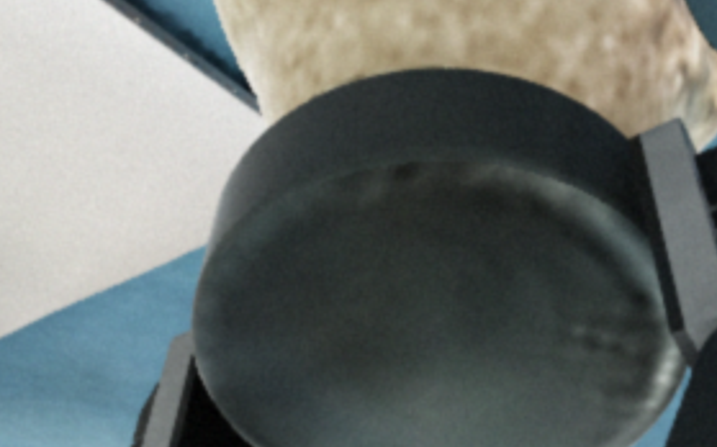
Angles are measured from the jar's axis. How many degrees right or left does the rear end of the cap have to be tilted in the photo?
6° left.

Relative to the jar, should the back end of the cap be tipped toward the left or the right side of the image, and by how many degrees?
Toward the left side, 6 degrees

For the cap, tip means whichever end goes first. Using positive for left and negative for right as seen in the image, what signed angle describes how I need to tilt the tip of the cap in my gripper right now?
-6°

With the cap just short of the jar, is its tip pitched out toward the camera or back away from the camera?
Back away from the camera

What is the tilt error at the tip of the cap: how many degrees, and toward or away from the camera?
18° away from the camera
